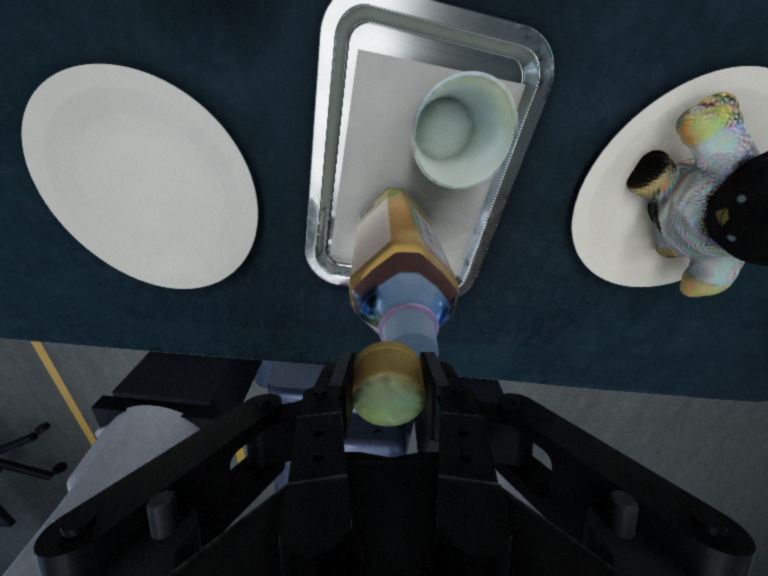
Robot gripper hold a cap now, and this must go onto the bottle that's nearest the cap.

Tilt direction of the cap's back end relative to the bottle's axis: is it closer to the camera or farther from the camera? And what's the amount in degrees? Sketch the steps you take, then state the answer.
If it were straight, the cap would be seen about 44° from end-on
It's seen about 40° from end-on
Its back end leans 44 - 40 = 4° closer to the camera, so its leading end points farther from the camera
=> 4° closer
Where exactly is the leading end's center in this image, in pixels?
(387, 368)
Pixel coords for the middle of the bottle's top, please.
(411, 354)
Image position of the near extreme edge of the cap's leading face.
(384, 340)
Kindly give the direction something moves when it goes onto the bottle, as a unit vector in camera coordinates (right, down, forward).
[-0.01, -0.50, 0.86]
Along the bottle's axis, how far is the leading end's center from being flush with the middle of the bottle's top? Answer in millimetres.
8.9 mm
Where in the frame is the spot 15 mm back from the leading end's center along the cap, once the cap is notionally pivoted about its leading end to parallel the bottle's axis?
(388, 392)
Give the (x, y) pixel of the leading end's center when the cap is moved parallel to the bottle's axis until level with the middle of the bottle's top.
(387, 355)
